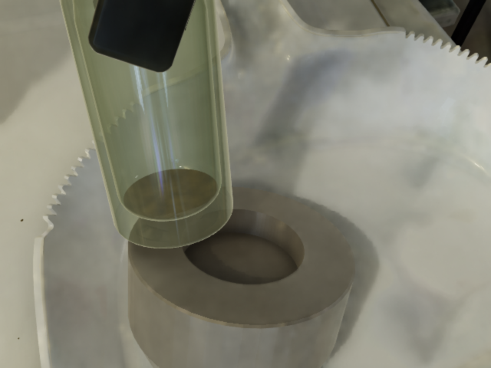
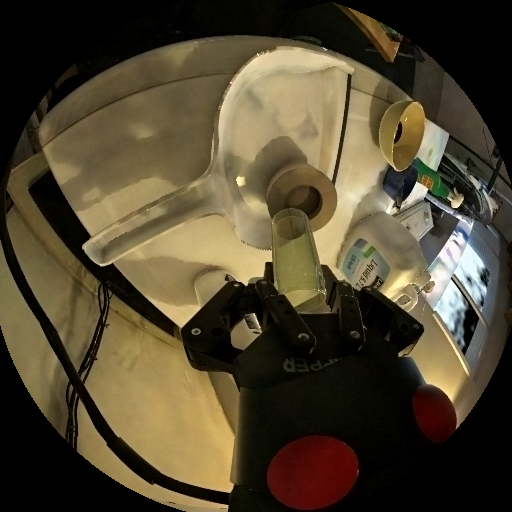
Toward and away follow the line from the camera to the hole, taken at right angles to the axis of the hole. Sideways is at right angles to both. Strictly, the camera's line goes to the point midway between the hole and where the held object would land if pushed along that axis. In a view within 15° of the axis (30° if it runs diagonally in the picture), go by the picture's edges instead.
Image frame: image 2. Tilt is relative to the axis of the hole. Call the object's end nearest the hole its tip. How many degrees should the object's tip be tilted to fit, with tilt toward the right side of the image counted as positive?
-5°

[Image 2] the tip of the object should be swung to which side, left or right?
left

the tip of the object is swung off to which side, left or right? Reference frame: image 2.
right

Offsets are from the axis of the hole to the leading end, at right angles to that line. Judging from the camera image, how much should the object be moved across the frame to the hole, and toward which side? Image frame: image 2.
23 mm toward the right

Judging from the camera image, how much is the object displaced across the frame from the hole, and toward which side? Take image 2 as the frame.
23 mm toward the left

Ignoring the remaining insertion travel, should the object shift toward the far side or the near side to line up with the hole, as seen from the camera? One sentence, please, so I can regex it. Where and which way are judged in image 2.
It should shift toward the near side.

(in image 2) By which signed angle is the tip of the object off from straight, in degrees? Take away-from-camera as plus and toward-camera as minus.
-9°

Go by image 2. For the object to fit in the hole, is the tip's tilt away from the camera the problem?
No

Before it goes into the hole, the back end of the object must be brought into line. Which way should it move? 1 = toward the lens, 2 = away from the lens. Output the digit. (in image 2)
1
